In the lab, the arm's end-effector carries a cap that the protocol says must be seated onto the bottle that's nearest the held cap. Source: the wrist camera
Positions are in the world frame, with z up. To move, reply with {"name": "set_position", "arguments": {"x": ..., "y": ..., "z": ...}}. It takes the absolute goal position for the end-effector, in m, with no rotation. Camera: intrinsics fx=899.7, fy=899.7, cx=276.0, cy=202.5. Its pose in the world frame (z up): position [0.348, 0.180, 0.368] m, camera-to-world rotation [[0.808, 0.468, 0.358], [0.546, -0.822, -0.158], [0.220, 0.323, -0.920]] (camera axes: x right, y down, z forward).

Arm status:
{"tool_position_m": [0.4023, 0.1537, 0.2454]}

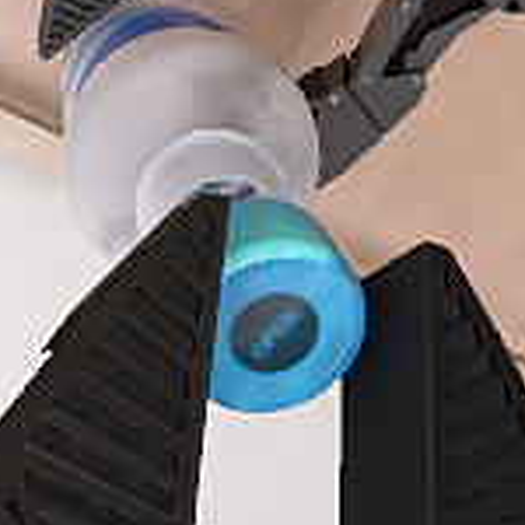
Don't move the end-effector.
{"name": "set_position", "arguments": {"x": 0.4023, "y": 0.1537, "z": 0.2454}}
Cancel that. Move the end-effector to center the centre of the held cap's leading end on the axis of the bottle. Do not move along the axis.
{"name": "set_position", "arguments": {"x": 0.4045, "y": 0.1523, "z": 0.2454}}
